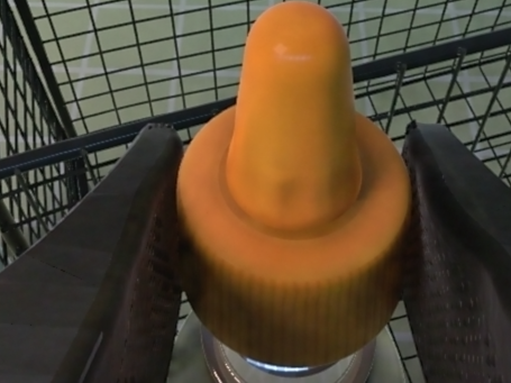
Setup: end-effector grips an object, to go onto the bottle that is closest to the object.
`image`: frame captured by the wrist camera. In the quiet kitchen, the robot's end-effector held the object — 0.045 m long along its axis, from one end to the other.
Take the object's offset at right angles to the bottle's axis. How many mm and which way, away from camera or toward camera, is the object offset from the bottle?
2.7 mm toward the camera.
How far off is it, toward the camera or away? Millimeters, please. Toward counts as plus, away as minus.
+2.7 mm
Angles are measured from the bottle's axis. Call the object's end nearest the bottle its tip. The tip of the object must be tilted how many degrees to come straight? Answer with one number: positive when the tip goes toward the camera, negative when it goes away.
-13°
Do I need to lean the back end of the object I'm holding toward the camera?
Yes.
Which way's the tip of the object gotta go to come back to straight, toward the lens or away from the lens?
Away
